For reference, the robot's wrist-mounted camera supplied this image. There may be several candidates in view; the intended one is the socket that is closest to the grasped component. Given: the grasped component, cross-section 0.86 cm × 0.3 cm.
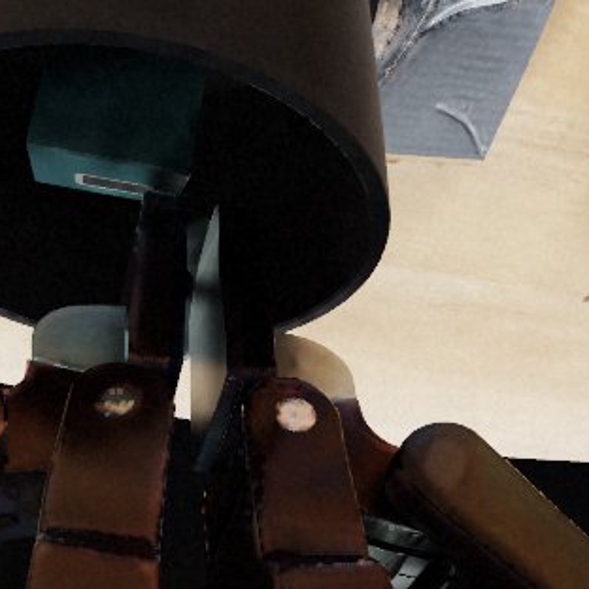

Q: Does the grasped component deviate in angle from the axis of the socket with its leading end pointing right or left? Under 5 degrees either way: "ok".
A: ok
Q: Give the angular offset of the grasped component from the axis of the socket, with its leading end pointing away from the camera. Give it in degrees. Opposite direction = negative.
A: 1
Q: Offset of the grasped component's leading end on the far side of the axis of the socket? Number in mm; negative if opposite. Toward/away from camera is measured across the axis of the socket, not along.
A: 0.7
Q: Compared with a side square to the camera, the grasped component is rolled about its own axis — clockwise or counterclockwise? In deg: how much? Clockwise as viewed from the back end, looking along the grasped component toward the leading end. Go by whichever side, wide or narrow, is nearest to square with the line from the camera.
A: counterclockwise, 6 degrees
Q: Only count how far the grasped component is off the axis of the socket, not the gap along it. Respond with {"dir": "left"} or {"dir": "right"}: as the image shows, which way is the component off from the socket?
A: {"dir": "right"}
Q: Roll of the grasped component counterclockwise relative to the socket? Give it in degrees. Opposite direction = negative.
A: 11
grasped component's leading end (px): x=191, y=206
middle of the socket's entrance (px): x=114, y=185
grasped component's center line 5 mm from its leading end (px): x=187, y=234
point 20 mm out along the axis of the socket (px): x=94, y=297
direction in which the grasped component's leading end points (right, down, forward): [0.13, -0.94, 0.32]
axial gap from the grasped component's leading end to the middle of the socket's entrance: 1.4 mm
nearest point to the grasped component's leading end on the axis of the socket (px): x=112, y=193
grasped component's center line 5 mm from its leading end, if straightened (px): x=187, y=234
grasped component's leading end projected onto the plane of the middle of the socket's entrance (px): x=192, y=199
